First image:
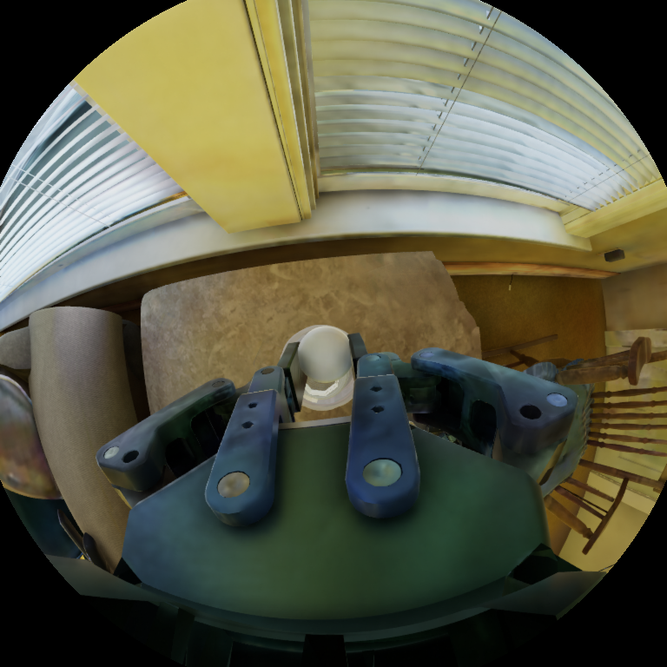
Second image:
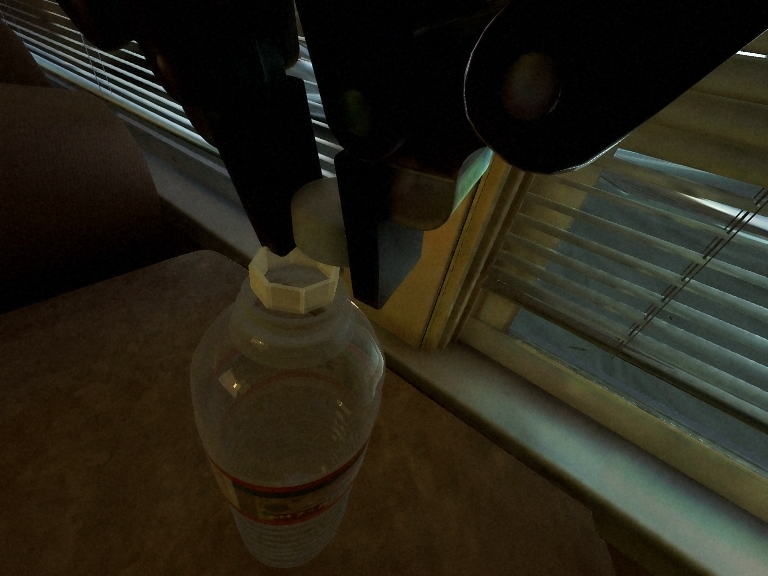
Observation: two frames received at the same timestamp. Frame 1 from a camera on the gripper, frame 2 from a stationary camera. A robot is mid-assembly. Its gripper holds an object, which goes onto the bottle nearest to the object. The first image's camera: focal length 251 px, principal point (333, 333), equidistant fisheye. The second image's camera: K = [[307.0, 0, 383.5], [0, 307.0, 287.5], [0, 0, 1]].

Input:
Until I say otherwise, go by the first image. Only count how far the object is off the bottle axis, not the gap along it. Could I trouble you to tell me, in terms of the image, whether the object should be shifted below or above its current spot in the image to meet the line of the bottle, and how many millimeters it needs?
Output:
Below, 13.7 mm
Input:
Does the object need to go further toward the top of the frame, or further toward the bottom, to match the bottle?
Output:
Further toward the bottom
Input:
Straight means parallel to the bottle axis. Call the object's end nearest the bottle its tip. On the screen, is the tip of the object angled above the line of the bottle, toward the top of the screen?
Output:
Yes
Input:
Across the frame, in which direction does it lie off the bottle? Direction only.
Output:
right
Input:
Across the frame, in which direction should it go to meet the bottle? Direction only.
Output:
left
